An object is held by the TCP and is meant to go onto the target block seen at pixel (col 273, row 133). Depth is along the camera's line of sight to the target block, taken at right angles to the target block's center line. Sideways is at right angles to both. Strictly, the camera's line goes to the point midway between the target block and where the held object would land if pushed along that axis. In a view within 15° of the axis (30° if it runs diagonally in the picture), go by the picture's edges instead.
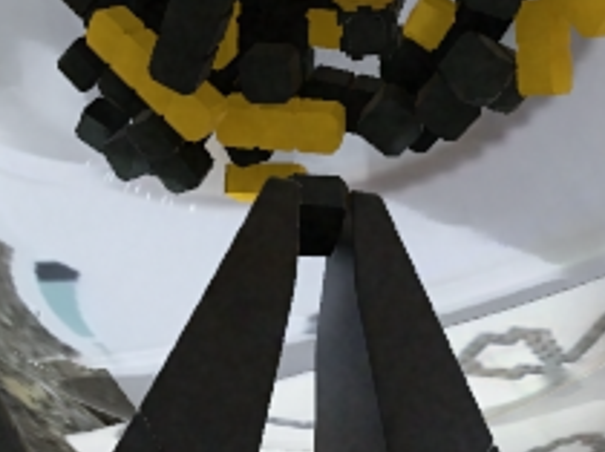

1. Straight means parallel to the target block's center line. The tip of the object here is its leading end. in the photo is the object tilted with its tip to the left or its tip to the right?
left
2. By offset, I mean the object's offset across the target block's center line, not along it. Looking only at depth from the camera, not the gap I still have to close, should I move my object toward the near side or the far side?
Toward the far side.
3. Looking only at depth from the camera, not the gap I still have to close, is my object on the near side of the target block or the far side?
It's on the near side.
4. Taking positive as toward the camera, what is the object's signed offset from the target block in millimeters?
+5 mm
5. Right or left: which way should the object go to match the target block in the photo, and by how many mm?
Left, 10 mm
